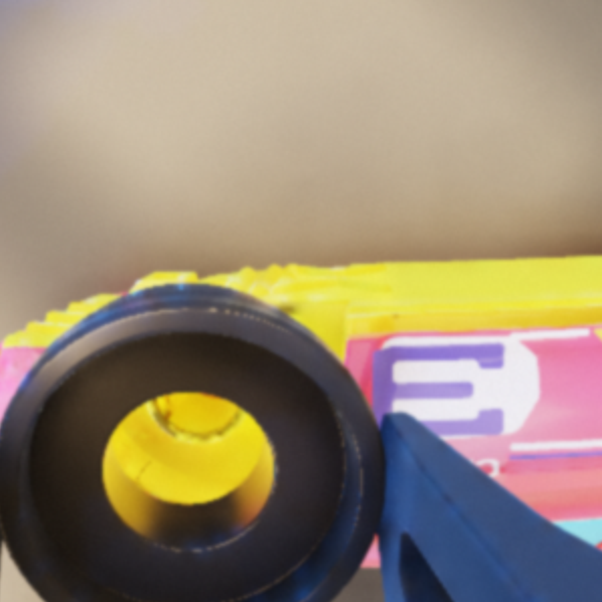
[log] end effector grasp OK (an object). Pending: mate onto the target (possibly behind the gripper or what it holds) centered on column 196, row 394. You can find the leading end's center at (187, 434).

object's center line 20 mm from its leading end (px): (188, 487)
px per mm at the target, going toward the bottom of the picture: 5.1
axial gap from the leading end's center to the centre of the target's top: 40.5 mm
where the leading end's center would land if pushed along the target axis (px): (228, 370)
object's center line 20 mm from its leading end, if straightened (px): (156, 482)
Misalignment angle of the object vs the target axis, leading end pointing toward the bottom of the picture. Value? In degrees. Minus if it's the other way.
-1
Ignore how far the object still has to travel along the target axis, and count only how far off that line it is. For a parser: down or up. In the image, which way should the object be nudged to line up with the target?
down
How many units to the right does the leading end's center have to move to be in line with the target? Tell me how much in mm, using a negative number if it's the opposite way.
-6.1
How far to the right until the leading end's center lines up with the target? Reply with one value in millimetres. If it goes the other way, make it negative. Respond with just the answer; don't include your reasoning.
-6.1
